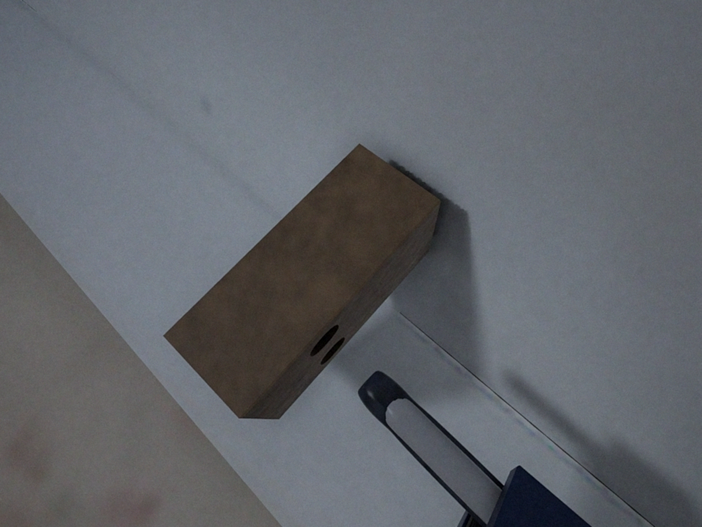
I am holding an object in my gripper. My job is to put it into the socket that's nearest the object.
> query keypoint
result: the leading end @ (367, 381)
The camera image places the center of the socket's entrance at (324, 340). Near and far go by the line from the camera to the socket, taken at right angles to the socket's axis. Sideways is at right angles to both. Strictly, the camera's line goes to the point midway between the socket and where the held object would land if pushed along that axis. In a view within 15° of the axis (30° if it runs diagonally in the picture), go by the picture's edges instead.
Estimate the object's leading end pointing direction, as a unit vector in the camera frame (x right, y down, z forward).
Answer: [-0.71, -0.62, 0.33]

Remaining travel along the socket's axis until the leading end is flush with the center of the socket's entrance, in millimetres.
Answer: 16.4 mm

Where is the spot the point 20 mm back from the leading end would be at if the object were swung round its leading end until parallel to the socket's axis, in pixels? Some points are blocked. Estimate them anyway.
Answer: (425, 434)

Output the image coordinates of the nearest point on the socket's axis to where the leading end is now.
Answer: (367, 380)

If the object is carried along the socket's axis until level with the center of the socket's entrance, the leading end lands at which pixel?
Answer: (324, 341)

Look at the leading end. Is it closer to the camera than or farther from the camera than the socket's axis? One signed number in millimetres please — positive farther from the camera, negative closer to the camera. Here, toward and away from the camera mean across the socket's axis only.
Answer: 0.4

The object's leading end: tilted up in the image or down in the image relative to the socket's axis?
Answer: up

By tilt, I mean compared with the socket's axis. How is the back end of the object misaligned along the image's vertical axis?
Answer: Tilted down

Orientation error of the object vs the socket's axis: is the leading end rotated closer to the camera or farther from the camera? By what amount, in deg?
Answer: 2° farther
